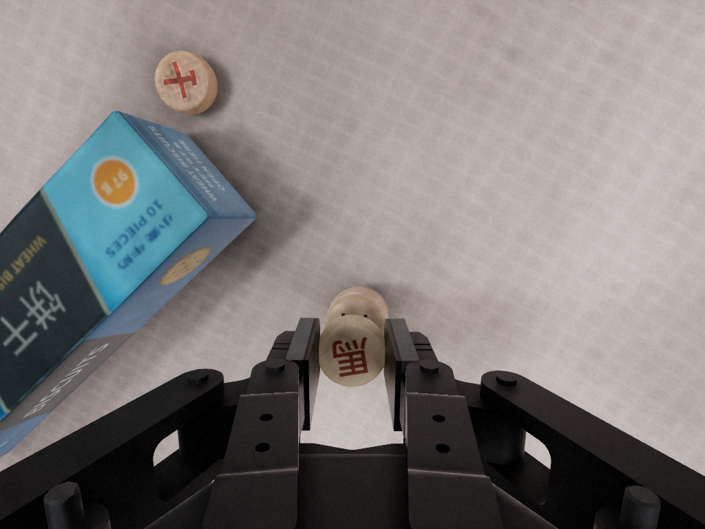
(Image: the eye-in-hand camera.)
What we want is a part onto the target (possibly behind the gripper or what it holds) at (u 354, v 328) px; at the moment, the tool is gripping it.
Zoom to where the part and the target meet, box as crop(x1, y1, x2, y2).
crop(320, 260, 460, 400)
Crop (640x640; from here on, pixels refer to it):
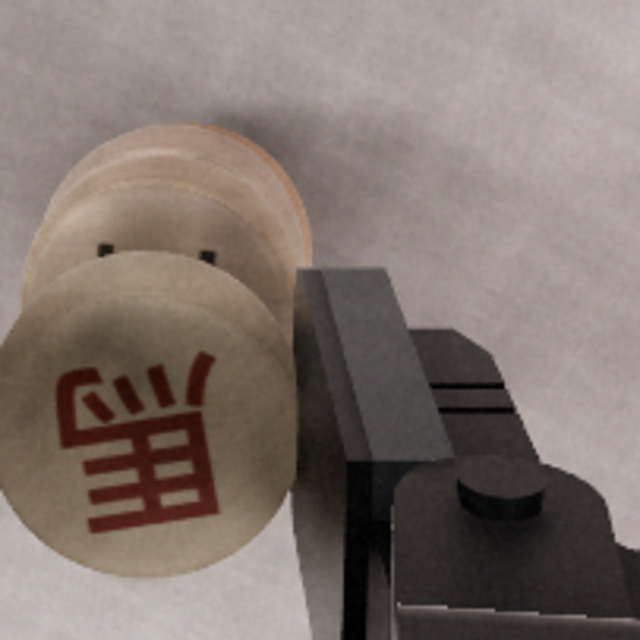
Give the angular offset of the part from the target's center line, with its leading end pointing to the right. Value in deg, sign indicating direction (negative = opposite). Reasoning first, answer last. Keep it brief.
Leading end at [146, 385]
10 mm back along its center line: [145, 439]
If it were straight, that would be at [132, 431]
The difference has a component of 14.8 px to the right
At about 12.95 px/mm, that's 14.8 / 12.95 = 1.1 mm
Its back end leans asin(1.1 / 10) = 6° that way, so its leading end points to the left
Final answer: -6
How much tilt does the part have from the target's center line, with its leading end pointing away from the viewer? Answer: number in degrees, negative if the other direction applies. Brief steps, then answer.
If it were straight, the part would be seen about 22° from end-on
It's seen about 24° from end-on
Its back end leans 24 - 22 = 2° away from the viewer, so its leading end points toward the viewer
Final answer: -2
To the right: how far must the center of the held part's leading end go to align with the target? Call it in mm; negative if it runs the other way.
-0.9
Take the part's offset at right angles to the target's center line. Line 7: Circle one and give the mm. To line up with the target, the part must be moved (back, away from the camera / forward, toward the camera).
Forward, toward the camera, 2.2 mm
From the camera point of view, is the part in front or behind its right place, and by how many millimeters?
Behind, 2.2 mm
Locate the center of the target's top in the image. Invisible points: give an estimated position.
[156, 315]
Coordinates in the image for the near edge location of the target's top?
[195, 186]
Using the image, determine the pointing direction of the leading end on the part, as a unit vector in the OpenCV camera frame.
[0.00, -0.24, 0.97]
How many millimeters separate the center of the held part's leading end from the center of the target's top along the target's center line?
11.0 mm
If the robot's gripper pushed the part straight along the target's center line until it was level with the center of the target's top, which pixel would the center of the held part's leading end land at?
[159, 340]
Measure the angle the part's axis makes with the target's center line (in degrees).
7
